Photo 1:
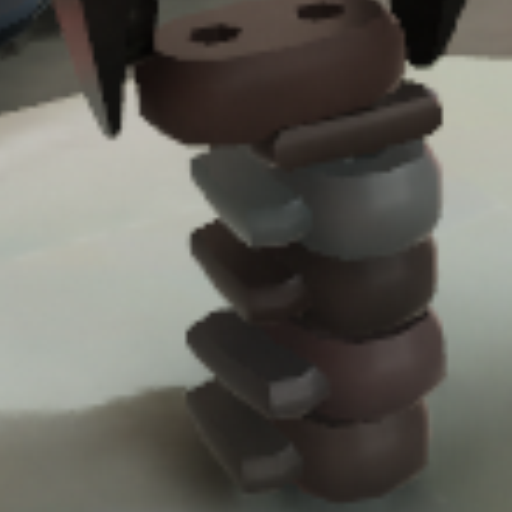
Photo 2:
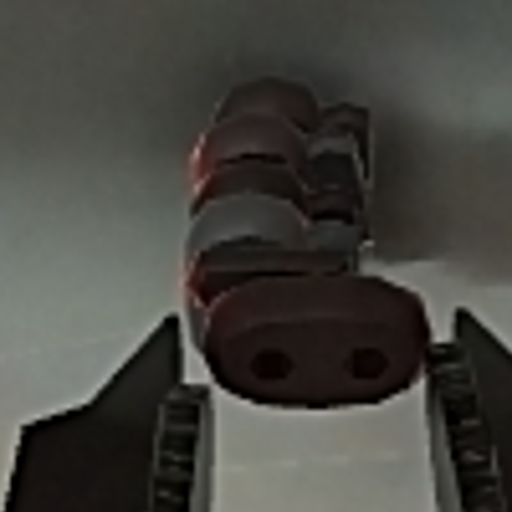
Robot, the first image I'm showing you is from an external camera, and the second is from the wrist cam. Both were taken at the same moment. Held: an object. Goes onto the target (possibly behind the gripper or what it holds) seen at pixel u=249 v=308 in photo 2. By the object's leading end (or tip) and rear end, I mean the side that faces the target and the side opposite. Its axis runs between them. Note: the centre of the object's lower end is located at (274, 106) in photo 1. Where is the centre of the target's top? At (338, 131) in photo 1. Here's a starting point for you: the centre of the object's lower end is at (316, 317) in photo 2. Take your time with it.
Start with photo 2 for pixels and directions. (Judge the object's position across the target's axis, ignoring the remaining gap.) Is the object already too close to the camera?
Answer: Yes

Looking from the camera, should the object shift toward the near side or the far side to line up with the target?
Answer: Far side
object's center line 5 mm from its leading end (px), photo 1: (269, 48)
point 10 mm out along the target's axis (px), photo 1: (330, 19)
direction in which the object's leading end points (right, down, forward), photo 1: [0.07, 0.96, 0.28]
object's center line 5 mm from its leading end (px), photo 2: (318, 350)
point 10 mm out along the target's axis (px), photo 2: (249, 374)
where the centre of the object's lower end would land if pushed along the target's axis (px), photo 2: (315, 287)
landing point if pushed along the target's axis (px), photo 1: (278, 160)
